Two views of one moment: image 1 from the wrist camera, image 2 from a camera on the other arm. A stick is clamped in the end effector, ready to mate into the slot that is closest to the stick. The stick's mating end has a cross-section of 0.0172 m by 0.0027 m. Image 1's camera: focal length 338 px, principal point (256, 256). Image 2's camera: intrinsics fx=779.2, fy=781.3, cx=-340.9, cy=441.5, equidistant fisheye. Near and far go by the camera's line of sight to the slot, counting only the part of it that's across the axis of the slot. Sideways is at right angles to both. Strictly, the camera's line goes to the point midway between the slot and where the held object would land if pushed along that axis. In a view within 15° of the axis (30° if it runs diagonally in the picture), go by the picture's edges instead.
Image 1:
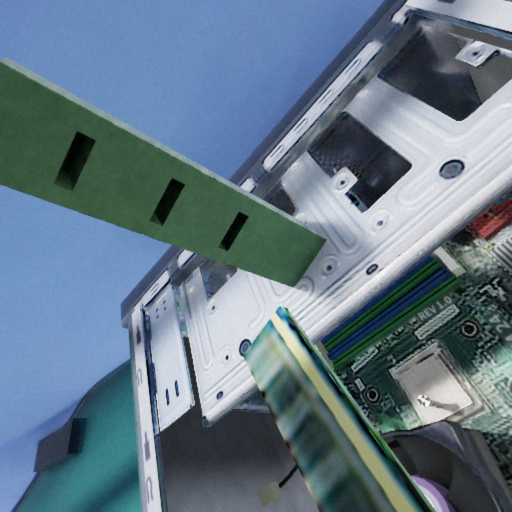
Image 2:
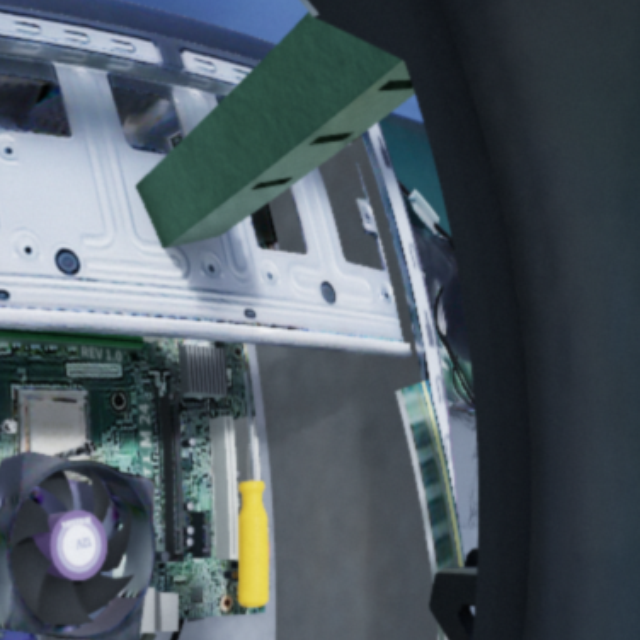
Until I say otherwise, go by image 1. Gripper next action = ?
Tilt the stick's back end 4 deg to the right, pivoting on its leading end. Shift the stick 1.8 mm to the left and 3.9 mm toward the top of the picture. Then guide it straight in.
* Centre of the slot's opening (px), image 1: (167, 202)
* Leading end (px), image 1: (264, 331)
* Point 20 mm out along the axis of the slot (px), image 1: (181, 221)
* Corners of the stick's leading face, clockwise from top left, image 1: (279, 305), (287, 308), (250, 356), (242, 354)
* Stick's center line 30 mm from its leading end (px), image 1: (330, 440)
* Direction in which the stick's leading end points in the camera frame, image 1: [-0.40, -0.52, 0.76]
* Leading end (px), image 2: (411, 385)
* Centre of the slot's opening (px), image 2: (331, 138)
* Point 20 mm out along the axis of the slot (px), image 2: (357, 193)
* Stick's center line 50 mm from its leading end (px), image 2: (444, 538)
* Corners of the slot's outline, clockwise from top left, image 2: (308, 145), (319, 136), (354, 132), (343, 140)
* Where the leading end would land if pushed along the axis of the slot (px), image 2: (321, 143)
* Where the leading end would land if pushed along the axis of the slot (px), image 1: (172, 210)
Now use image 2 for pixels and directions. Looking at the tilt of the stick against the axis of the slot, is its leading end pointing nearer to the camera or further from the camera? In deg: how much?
Further, 5 deg
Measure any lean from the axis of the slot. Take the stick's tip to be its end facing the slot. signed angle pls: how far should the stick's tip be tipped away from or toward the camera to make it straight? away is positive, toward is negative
-5°
